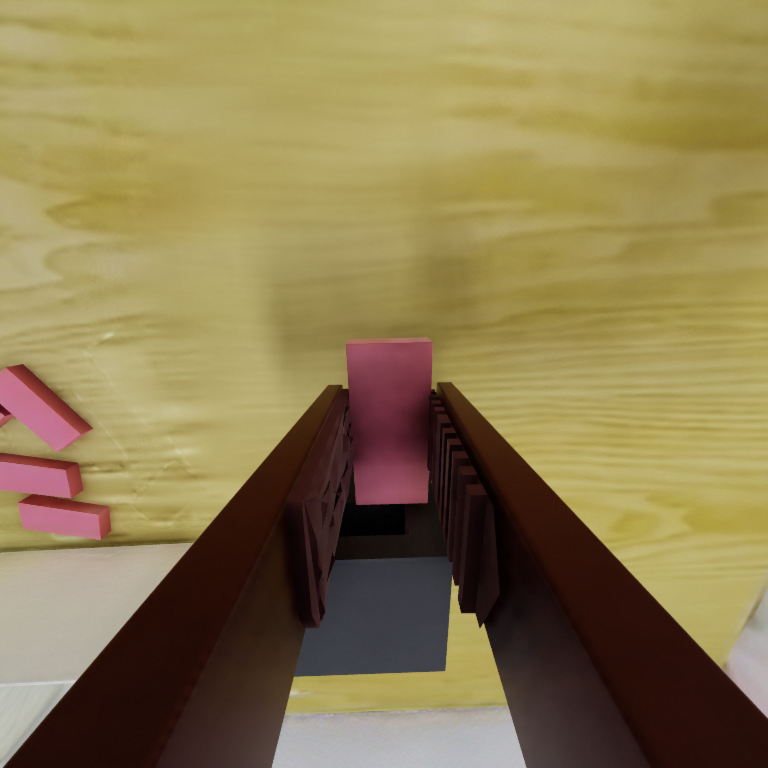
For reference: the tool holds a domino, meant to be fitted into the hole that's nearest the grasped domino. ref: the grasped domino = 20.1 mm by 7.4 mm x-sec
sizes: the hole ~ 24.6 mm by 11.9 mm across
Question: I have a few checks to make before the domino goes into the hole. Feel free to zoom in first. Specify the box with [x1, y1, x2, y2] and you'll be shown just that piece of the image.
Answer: [200, 260, 500, 560]
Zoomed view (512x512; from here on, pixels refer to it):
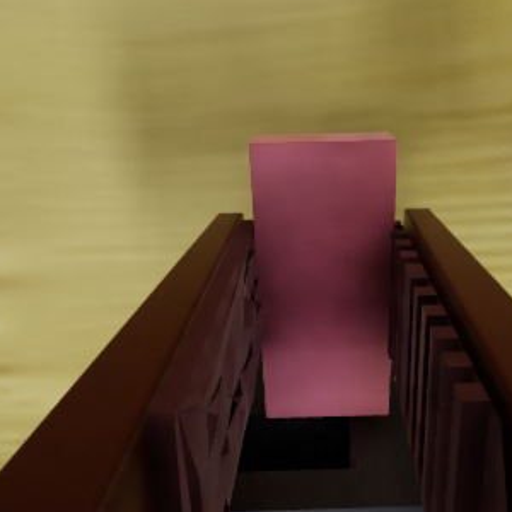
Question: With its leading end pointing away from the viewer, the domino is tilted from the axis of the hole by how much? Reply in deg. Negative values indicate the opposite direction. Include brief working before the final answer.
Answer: Leading end at (326,402)
30 mm back along its center line: (324,237)
If it were straight, that would be at (324,237)
The difference has a component of 0.1 px toward the viewer
At about 2.41 px/mm, that's 0.1 / 2.41 = 0.0 mm
Its back end leans asin(0.0 / 30) = 0° that way
=> 0
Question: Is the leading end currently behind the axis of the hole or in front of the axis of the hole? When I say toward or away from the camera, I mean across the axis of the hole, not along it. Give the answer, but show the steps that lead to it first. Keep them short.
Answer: Leading end at (326,402), hole at (276,440)
Gap along the axis ≈ 2.0 mm
Pushed straight in, it lands at (326,411)
Its miss has a component of 25.7 px away from the viewer
Scale that way ≈ 4.4 px/mm
Offset = 25.7 / 4.4 = 5.8 mm
=> Behind
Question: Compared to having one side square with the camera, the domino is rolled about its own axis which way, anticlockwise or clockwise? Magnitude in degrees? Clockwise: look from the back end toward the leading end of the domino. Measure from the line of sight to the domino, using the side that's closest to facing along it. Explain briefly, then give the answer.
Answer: Across its leading end, its midline runs from (267,403) to (385,400)
Square to the camera, that would run from (267,402) to (385,401)
So it's rolled about 2° anticlockwise
=> Anticlockwise, 2°
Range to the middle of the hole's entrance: 8.5 cm
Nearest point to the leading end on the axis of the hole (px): (275,429)
